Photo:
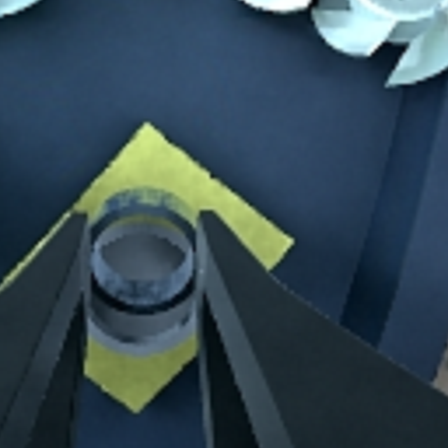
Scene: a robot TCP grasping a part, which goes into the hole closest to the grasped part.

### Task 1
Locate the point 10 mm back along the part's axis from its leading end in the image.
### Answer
x=142, y=259
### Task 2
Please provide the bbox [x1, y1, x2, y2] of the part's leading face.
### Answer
[86, 186, 201, 290]
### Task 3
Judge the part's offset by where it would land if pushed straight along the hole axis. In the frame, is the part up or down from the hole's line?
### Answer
It's up from the line in the frame.
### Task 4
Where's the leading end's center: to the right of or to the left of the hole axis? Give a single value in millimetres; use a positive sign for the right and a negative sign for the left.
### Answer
+1
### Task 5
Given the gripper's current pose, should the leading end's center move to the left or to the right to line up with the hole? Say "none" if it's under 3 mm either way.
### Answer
none
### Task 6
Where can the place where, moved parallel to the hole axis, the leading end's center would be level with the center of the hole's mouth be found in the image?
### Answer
x=144, y=237
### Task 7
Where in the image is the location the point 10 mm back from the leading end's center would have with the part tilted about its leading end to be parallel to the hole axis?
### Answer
x=142, y=246
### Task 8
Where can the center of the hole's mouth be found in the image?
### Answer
x=140, y=290
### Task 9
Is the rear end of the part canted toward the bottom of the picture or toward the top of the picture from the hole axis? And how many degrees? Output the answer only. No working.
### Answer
15° down
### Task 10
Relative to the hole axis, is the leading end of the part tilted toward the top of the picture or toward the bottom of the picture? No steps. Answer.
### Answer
Up
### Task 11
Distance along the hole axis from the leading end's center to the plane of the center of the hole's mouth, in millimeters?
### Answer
Can't tell exactly when looking along the axis: probably 2 to 17 mm. A look from the side would settle it.
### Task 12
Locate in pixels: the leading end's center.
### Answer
x=144, y=240
